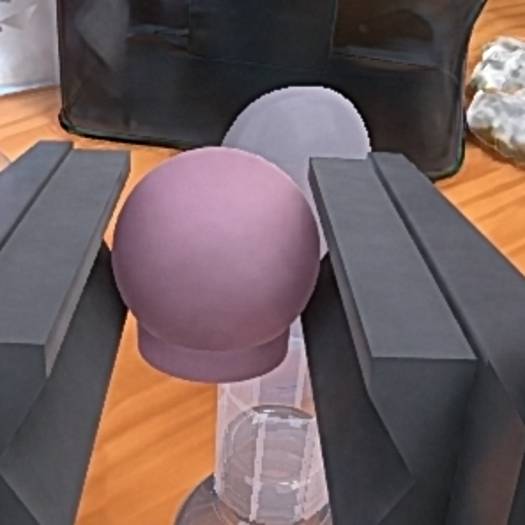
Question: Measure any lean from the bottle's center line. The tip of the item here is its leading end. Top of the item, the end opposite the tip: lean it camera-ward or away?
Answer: Camera-ward
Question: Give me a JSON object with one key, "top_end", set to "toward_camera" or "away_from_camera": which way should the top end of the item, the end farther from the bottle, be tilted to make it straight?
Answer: {"top_end": "toward_camera"}
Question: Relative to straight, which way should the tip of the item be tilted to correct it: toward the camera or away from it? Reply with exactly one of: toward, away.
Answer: away
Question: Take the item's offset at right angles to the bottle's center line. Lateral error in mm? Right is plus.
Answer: -10 mm
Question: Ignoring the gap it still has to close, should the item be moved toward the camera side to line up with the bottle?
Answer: No
